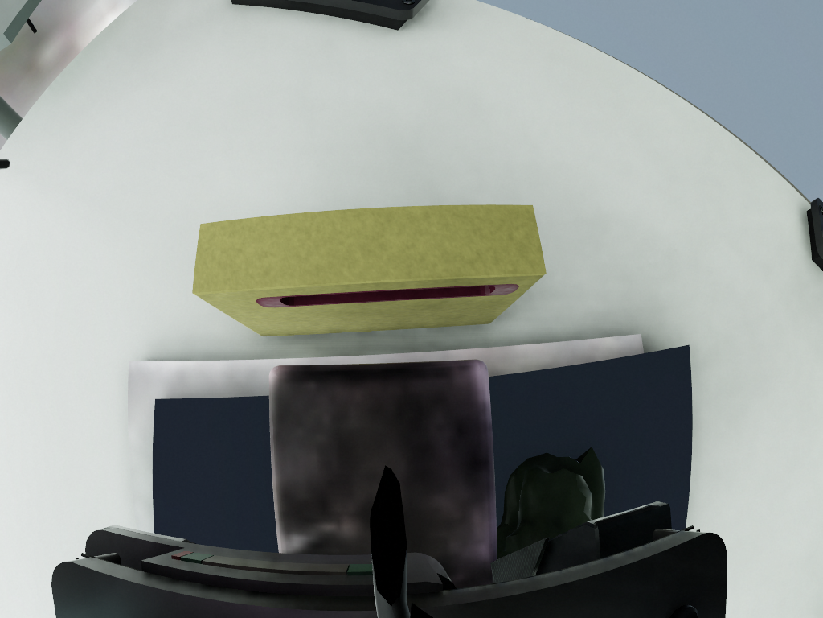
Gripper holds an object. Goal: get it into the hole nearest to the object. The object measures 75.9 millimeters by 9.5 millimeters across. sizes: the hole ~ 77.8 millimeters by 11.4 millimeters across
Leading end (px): (377, 363)
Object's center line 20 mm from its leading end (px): (380, 422)
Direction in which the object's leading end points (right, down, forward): [-0.05, -0.97, 0.25]
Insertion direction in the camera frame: [-0.07, -0.97, 0.25]
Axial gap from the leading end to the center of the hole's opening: 2.38 cm
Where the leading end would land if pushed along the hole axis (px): (374, 296)
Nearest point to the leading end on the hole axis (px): (391, 362)
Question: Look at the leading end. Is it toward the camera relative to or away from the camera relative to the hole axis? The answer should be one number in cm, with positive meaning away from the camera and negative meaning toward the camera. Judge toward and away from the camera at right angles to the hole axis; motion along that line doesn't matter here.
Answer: -0.02
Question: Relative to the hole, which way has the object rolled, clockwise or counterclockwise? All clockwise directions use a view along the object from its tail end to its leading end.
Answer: Clockwise
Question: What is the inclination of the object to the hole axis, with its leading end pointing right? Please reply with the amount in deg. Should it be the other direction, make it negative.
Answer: 1
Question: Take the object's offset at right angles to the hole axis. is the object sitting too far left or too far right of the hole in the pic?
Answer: too far left
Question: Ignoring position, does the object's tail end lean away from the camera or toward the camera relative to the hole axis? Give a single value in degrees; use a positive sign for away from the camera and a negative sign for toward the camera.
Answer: 0
